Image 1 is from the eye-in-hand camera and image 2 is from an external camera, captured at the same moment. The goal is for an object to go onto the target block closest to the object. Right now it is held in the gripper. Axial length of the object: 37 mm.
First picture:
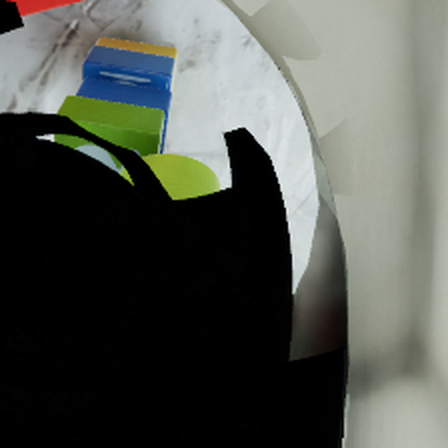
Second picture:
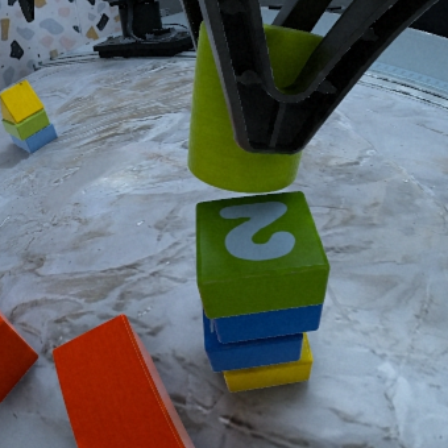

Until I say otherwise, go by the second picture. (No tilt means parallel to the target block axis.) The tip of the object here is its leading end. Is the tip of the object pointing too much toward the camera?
Yes
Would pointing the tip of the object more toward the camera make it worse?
Yes
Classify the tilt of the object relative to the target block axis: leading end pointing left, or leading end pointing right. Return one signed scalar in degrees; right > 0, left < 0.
-11.1
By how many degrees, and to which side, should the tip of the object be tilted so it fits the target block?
11.1° to the right
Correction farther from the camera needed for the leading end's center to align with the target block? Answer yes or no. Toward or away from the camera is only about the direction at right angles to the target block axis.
No
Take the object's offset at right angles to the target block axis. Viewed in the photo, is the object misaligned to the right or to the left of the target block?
Left
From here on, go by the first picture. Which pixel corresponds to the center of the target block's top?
(104, 169)
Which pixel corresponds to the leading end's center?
(168, 188)
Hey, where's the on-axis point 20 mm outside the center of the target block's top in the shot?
(87, 216)
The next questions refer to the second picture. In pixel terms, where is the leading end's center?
(242, 168)
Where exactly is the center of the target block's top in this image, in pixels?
(256, 229)
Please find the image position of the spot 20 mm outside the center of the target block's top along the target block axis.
(252, 154)
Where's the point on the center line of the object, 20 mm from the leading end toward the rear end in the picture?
(253, 95)
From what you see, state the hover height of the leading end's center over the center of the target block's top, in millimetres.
5.4
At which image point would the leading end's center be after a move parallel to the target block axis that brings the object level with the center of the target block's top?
(243, 185)
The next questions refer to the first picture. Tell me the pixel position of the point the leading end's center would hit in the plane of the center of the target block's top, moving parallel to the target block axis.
(169, 176)
